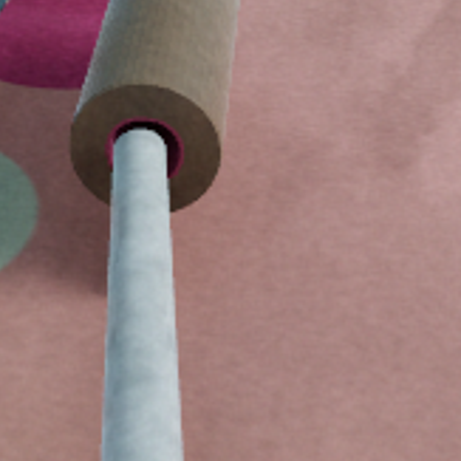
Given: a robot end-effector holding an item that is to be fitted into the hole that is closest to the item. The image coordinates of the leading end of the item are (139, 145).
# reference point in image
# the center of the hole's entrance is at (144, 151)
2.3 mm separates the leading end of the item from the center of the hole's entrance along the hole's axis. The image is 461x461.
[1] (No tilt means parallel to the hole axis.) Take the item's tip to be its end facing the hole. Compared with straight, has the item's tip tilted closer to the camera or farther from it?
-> Closer to the camera.
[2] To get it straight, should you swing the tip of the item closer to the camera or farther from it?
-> farther
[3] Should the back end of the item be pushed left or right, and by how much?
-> Left, 7°
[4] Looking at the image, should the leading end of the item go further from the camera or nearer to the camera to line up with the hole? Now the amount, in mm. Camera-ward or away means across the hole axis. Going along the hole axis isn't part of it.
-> further, 2.0 mm
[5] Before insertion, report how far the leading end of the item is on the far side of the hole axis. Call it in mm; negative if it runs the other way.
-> -2.0
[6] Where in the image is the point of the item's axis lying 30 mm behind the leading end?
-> (141, 376)
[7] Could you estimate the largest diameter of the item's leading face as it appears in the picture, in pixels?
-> 52 px
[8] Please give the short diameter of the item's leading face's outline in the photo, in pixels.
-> 43 px
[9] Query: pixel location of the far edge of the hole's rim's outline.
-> (138, 181)
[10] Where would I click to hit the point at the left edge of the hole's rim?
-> (109, 144)
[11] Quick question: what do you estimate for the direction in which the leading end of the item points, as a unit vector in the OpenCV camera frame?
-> [0.00, -0.55, 0.83]
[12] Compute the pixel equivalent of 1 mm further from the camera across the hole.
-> 9.4
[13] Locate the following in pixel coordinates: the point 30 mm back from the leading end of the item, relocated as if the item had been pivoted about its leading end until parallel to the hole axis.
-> (93, 359)
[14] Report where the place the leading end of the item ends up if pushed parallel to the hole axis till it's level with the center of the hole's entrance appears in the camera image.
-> (142, 132)
